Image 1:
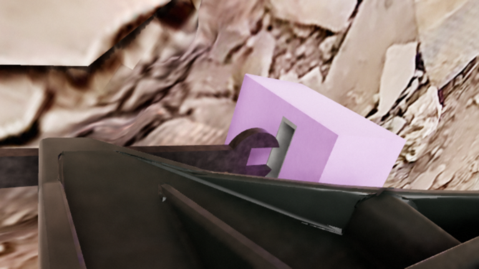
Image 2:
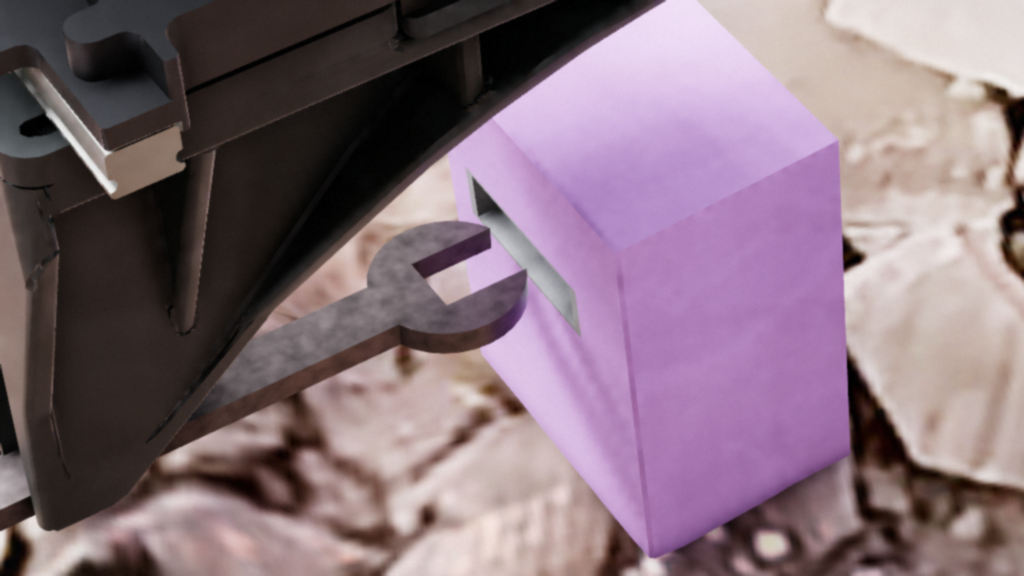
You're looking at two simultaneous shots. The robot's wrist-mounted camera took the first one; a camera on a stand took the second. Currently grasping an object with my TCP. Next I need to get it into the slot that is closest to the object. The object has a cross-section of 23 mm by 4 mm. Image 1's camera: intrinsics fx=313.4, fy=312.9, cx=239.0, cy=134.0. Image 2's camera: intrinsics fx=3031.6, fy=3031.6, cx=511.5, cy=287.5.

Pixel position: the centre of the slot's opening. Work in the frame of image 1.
[277, 155]
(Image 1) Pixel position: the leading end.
[272, 156]
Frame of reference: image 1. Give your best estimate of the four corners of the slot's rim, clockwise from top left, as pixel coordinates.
[282, 120], [294, 129], [272, 190], [261, 178]
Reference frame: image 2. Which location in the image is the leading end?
[508, 257]
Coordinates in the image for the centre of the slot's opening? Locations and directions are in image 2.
[522, 251]
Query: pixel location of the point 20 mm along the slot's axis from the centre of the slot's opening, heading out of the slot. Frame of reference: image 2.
[402, 311]
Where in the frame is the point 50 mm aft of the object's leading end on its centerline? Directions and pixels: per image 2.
[202, 399]
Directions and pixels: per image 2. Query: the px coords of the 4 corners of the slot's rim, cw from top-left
[471, 175], [569, 287], [574, 328], [478, 216]
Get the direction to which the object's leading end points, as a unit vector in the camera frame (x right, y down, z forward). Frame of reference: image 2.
[0.85, -0.40, 0.35]
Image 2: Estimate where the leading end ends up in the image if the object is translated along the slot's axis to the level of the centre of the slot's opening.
[522, 250]
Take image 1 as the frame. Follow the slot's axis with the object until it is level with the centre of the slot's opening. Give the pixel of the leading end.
[277, 156]
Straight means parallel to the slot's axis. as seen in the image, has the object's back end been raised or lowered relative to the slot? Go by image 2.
it's been raised.
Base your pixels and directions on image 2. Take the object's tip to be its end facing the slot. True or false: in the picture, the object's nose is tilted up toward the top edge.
False
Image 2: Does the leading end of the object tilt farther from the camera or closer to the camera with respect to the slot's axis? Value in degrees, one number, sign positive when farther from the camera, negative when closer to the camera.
4
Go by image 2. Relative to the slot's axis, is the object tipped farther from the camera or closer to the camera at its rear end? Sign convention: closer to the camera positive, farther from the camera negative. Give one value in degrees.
4
